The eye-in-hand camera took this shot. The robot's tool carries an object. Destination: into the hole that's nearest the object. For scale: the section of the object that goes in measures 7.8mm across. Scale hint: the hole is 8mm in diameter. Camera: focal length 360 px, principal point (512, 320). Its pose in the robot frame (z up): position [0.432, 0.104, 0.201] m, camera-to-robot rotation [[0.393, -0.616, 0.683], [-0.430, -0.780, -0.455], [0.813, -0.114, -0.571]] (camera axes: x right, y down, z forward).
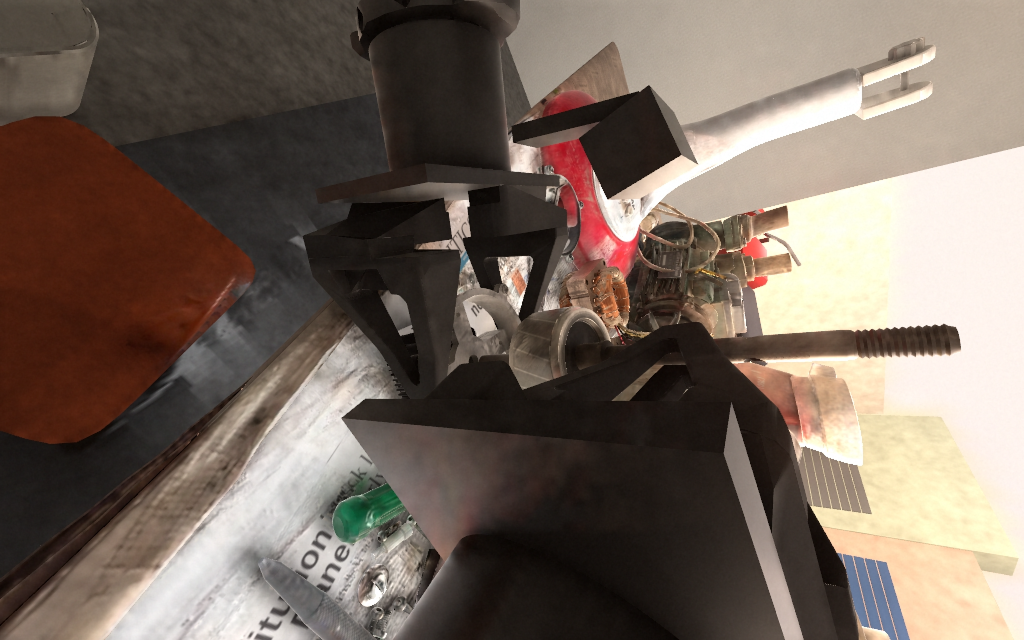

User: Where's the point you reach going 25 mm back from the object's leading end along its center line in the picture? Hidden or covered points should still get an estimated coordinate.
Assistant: (516, 360)

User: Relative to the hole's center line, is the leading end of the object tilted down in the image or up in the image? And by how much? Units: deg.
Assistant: 0°

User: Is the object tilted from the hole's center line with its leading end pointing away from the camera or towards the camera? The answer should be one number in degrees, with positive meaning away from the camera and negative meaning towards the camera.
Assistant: +9

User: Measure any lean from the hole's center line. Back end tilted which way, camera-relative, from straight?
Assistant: Toward the camera.

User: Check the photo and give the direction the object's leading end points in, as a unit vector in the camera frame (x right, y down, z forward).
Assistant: [-0.71, 0.11, 0.69]

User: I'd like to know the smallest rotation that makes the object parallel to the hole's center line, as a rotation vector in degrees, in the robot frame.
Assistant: [5, 7, 0]

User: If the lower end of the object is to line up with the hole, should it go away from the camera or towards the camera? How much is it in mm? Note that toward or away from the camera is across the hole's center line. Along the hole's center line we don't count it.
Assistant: 3.7 mm towards

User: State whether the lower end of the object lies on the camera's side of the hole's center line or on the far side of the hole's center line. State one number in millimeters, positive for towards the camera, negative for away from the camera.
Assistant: -3.7

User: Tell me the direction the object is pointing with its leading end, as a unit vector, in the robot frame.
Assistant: [0.12, -0.10, -0.99]

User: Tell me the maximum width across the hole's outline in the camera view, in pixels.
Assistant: 15

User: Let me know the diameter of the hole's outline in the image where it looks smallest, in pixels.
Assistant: 10

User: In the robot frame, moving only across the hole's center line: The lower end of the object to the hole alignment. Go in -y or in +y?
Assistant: +y

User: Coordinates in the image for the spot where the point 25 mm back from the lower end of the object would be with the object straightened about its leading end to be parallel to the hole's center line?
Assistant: (521, 359)

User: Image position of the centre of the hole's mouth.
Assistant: (473, 361)

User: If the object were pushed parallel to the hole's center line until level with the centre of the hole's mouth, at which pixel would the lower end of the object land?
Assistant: (478, 362)

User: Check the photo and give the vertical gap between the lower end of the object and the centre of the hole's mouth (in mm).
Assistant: 4.4
